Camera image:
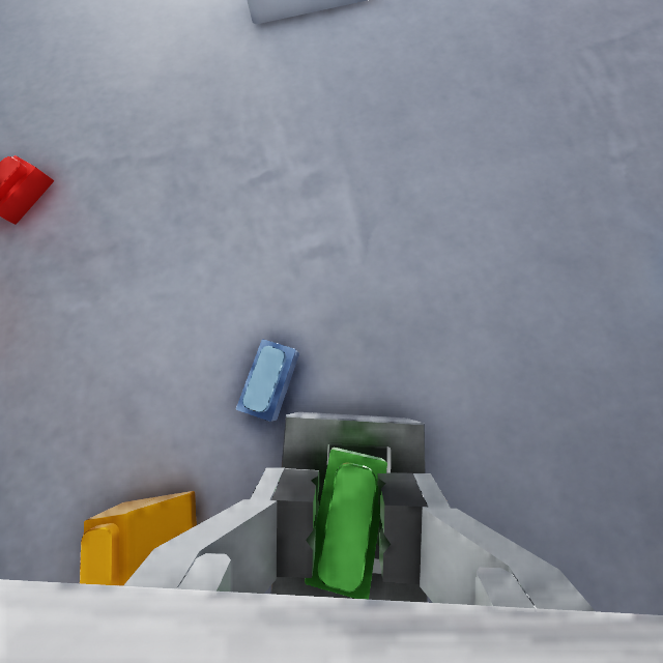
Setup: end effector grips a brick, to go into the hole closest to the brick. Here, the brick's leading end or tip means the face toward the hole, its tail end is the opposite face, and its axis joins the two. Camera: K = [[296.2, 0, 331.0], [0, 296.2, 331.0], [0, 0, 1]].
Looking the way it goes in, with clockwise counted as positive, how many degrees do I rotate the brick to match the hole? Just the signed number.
-9
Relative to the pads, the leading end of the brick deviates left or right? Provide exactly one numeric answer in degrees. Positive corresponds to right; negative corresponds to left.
1
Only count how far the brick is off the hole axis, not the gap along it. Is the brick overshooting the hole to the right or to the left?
left
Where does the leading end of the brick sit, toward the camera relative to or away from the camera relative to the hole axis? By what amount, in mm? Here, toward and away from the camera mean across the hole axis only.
2 mm toward
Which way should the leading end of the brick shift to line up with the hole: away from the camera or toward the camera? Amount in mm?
2 mm away
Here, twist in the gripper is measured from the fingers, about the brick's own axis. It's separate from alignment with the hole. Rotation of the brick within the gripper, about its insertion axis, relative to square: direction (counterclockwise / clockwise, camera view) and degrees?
clockwise, 10°
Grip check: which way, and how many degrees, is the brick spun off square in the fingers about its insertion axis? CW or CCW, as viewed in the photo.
CW 10°
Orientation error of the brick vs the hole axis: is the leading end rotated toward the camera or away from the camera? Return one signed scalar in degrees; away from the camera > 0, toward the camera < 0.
6
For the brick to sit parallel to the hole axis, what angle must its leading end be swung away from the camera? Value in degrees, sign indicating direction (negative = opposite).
-6
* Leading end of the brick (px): [347, 510]
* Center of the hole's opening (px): [357, 505]
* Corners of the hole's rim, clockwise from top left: [328, 443], [390, 446], [389, 574], [321, 568]
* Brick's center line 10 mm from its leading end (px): [348, 519]
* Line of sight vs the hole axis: 17°
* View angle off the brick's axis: 12°
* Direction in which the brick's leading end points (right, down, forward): [0.04, 0.33, 0.94]
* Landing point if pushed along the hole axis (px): [347, 500]
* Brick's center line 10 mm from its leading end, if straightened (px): [348, 524]
